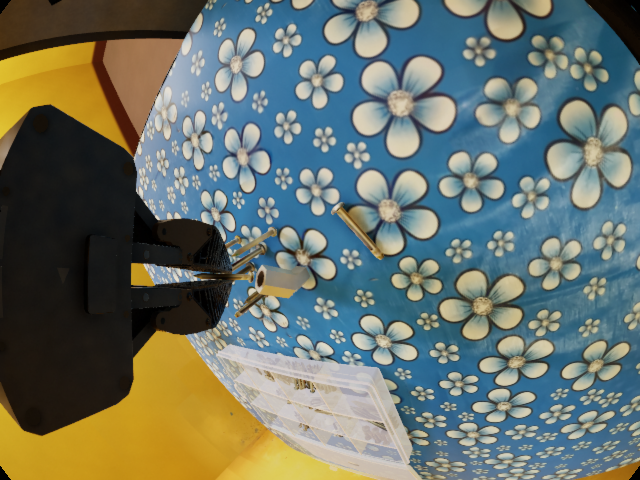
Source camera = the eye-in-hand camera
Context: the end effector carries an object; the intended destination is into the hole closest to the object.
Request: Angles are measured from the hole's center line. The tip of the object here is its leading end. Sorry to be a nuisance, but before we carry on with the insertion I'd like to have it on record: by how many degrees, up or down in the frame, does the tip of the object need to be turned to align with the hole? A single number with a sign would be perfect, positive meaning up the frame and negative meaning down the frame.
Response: -9°
